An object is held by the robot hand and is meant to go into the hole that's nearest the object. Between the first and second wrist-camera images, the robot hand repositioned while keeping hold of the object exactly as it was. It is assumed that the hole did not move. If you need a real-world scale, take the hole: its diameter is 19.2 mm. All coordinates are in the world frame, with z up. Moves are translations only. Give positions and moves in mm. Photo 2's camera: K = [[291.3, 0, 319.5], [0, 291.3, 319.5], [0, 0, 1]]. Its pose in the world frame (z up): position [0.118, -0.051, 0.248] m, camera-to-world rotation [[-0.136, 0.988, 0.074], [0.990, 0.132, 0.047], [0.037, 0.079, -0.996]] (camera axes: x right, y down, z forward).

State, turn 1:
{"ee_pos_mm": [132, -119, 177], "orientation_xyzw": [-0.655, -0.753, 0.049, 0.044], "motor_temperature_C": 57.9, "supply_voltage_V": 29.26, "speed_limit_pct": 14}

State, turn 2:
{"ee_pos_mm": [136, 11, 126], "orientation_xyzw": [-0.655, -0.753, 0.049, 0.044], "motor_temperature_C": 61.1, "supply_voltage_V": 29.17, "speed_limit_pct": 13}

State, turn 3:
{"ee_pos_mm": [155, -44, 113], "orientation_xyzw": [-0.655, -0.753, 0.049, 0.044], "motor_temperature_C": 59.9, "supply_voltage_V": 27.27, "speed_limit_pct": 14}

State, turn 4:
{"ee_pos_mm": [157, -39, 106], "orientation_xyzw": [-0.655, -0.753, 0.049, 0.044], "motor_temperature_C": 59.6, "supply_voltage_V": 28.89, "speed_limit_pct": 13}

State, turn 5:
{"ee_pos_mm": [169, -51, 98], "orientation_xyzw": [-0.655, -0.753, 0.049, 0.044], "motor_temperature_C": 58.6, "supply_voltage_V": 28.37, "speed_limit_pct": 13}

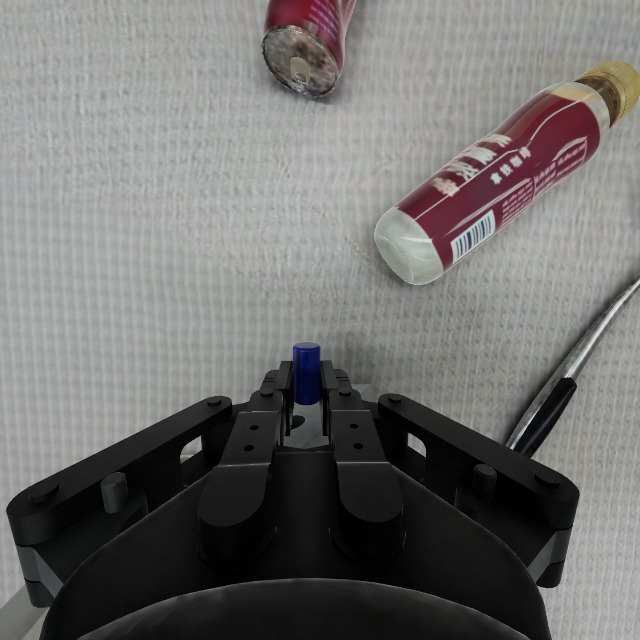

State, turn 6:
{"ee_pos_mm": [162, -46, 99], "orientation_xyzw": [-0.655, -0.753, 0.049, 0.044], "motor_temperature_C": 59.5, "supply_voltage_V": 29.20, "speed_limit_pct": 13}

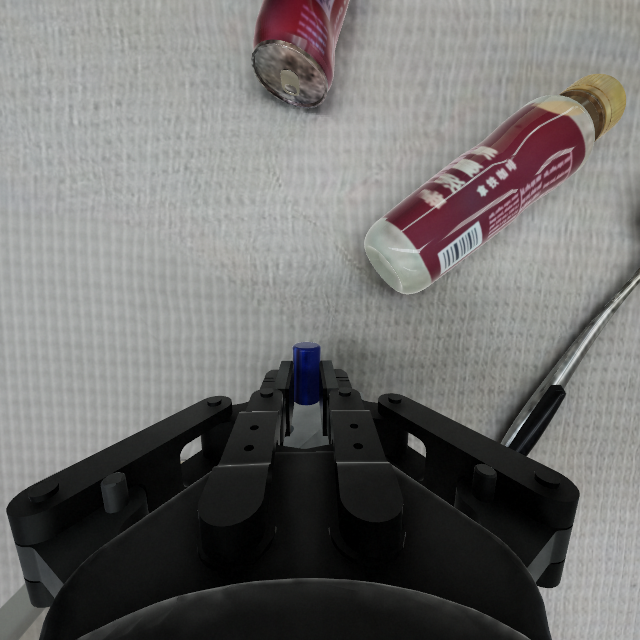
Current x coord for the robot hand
162
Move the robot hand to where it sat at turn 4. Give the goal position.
[157, -39, 106]
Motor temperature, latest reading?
59.5 C
